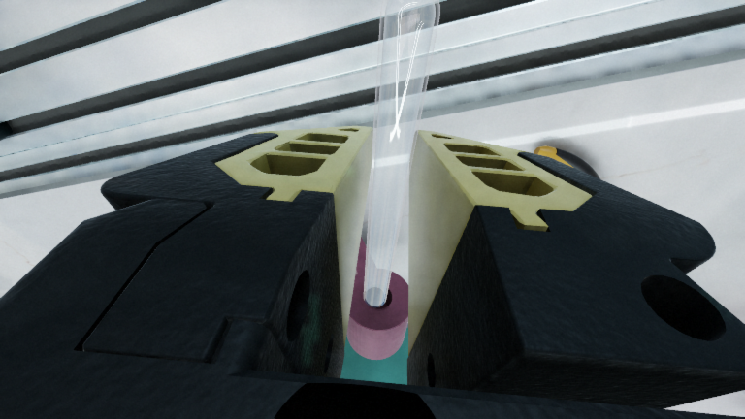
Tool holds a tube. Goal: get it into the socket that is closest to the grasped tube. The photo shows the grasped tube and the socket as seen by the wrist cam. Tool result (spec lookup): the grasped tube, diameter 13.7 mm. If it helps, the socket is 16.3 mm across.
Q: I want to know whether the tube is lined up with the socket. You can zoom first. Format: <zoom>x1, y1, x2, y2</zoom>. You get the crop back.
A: <zoom>330, 240, 430, 340</zoom>
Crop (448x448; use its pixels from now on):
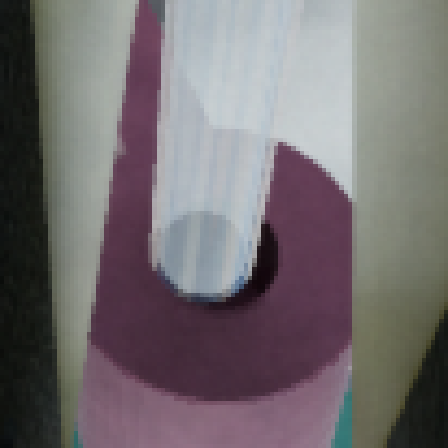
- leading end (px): (202, 252)
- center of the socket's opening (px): (218, 252)
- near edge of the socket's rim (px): (214, 308)
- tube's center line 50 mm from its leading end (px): (229, 39)
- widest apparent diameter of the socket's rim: 122 px
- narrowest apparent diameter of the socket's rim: 109 px
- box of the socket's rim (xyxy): [158, 199, 279, 308]
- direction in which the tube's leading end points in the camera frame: [-0.05, 0.67, 0.74]

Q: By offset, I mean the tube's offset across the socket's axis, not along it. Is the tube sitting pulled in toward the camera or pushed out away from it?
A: Pulled in toward the camera, 1.5 mm.

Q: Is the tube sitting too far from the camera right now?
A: No

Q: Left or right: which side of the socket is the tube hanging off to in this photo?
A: left

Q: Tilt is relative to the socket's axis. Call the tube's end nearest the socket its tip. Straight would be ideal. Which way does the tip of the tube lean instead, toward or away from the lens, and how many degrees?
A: Away from the lens, 5°
